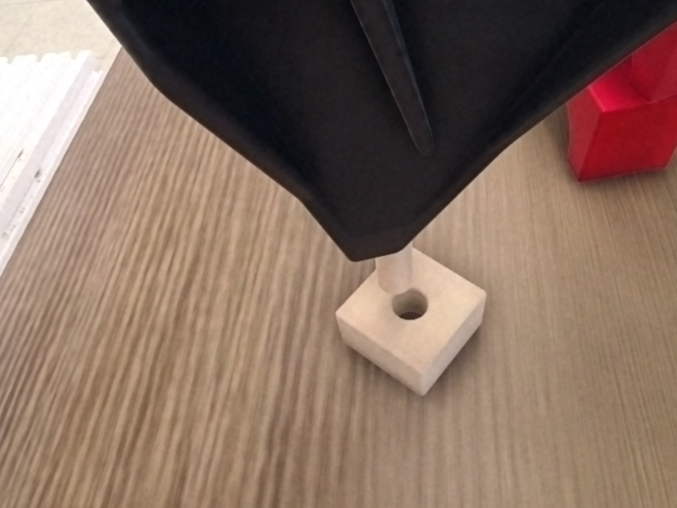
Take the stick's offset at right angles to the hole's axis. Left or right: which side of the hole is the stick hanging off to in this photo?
left

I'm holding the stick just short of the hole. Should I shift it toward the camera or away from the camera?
I should shift it toward the camera.

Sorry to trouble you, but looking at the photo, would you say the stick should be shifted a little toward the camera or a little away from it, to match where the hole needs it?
toward

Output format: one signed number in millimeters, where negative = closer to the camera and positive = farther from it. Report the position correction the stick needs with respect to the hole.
-2.6
